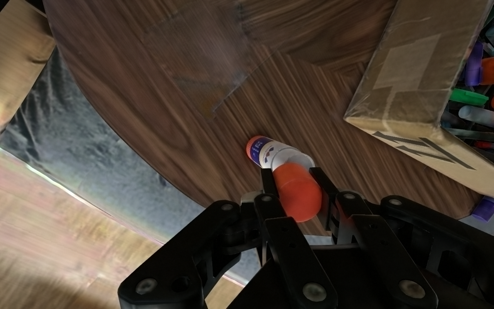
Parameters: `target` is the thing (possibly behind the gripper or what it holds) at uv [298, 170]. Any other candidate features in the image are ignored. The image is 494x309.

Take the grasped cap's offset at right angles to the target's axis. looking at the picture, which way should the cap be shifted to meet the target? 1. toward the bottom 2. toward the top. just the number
2
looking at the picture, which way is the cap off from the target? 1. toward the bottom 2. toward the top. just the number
1
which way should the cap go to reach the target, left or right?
right
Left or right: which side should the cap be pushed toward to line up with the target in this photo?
right
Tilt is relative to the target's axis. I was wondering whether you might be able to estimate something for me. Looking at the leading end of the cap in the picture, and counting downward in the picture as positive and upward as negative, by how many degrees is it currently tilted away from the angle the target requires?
-6°
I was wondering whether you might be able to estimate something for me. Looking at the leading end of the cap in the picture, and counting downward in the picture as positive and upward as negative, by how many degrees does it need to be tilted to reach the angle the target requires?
+6°
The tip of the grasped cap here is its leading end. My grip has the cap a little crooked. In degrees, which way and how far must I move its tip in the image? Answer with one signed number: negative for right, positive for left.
10°
